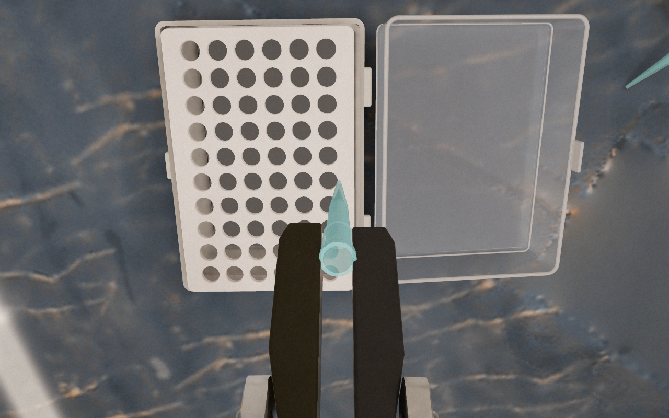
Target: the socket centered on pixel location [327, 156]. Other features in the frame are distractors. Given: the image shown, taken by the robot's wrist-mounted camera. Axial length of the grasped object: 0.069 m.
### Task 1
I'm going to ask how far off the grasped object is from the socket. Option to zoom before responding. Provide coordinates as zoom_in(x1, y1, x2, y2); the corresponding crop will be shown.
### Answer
zoom_in(310, 130, 410, 230)
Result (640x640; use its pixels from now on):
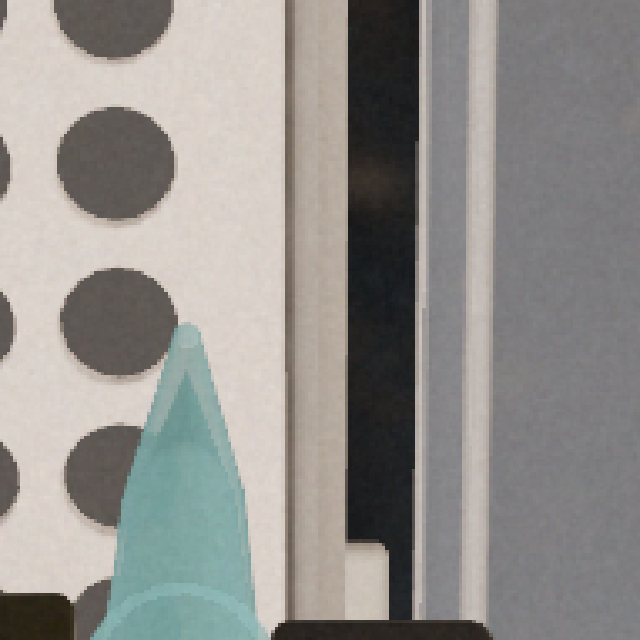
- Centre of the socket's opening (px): [115, 167]
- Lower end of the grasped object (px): [187, 335]
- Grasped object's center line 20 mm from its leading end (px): [185, 437]
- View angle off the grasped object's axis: 16 deg
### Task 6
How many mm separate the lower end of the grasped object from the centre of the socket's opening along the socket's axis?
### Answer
Hard to tell when looking along the axis: about 6 to 27 mm. A look from the side would help.
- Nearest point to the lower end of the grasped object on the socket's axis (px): [108, 231]
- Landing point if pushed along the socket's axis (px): [187, 262]
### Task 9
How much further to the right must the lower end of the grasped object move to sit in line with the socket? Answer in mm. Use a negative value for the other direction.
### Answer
-4.6
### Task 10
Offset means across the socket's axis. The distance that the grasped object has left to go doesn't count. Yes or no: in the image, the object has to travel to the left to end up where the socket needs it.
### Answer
Yes
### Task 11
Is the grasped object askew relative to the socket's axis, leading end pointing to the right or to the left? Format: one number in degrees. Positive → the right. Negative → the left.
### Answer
0
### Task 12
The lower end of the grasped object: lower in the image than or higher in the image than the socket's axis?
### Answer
Lower
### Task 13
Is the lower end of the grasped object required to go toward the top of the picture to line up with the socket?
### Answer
Yes
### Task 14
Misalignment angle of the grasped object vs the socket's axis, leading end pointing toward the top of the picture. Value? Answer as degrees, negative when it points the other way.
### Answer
2
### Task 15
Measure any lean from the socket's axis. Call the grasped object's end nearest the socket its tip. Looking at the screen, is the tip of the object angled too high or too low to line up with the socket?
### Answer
Too high
